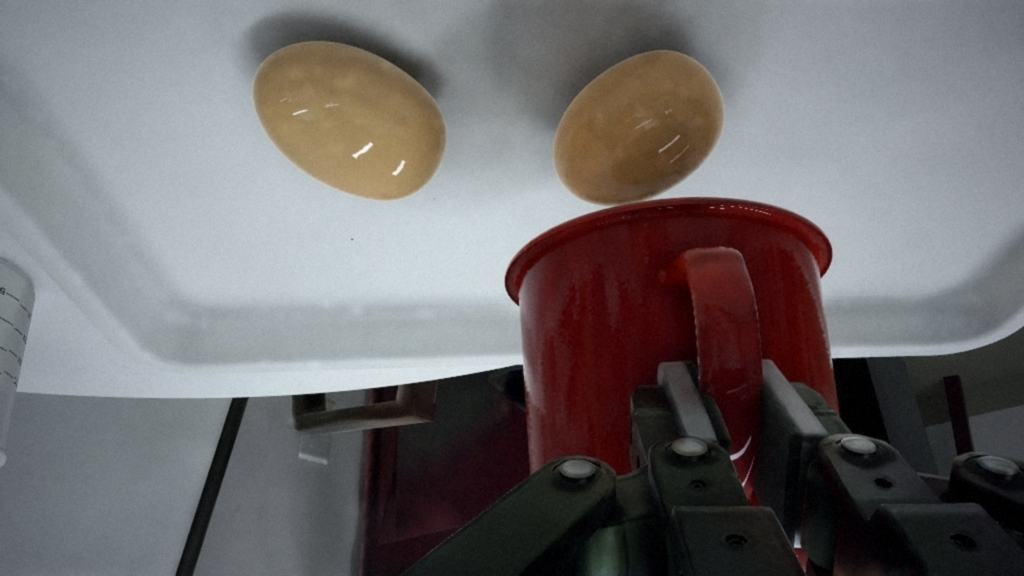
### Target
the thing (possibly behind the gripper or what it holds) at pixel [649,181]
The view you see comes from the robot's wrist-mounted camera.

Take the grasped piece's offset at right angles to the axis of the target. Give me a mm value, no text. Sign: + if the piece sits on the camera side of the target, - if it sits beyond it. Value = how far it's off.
4.1
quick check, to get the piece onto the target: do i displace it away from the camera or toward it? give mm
away from the camera, 4.1 mm
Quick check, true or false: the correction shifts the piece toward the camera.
False
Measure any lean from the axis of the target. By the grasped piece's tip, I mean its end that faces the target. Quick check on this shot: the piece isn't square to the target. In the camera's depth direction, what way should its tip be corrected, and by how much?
Away from the camera, 7°
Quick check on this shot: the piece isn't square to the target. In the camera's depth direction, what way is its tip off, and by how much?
Toward the camera, 7°
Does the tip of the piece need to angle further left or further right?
Further left
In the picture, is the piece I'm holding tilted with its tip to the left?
No
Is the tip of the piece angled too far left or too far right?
Too far right
